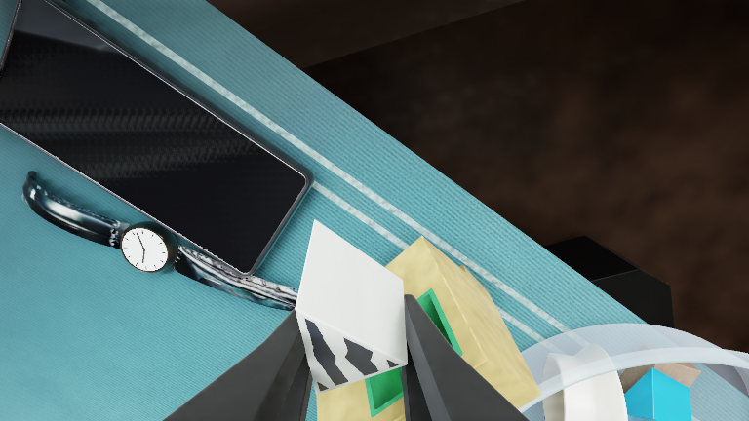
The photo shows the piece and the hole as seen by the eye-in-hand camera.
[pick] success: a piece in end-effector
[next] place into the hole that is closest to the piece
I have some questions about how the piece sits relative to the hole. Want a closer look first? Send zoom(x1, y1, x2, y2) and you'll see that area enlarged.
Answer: zoom(150, 31, 540, 421)
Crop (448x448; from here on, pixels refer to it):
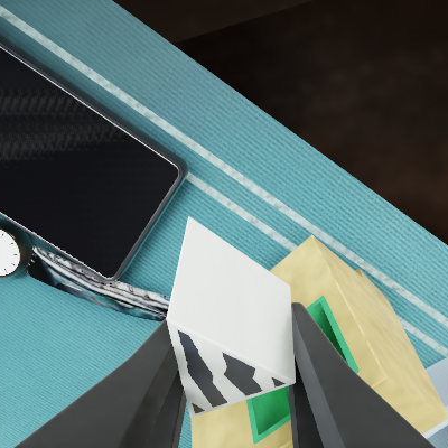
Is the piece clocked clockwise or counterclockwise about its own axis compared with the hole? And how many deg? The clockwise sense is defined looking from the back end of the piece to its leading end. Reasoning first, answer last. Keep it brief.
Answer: Across its leading end, its midline runs from (239, 402) to (243, 309)
Matched to the hole, that would run from (250, 397) to (235, 314)
So it's rolled about 16° clockwise
So: Clockwise, 16°
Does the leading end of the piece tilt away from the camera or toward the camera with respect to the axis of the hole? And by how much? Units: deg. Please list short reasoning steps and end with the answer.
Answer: Leading end at (241, 351)
30 mm back along its center line: (162, 311)
If it were straight, that would be at (162, 311)
The difference has a component of 0.1 px away from the camera
At about 1.7 px/mm, that's 0.1 / 1.7 = 0.1 mm
Its back end leans asin(0.1 / 30) = 0° that way
So: 0°
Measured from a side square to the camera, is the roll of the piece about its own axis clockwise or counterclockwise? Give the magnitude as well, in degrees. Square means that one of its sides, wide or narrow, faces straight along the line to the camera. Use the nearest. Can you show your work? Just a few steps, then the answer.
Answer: Across its leading end, its midline runs from (239, 402) to (243, 309)
Square to the camera, that would run from (219, 400) to (261, 306)
So it's rolled about 33° counterclockwise
So: Counterclockwise, 33°
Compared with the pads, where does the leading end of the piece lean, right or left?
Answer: Right
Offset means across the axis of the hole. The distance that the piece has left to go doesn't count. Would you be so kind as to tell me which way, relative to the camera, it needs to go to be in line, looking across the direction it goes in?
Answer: Away from the camera
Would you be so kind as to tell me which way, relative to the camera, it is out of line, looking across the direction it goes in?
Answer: Toward the camera
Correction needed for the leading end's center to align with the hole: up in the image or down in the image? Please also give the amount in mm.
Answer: Up, 3.3 mm
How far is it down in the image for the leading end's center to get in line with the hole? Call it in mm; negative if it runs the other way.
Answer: -3.3
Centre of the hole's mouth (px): (290, 365)
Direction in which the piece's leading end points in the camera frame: [0.68, 0.54, 0.50]
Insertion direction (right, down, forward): [0.67, 0.55, 0.50]
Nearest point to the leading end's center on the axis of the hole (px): (231, 333)
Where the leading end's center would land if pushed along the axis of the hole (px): (303, 382)
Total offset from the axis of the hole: 9.0 mm
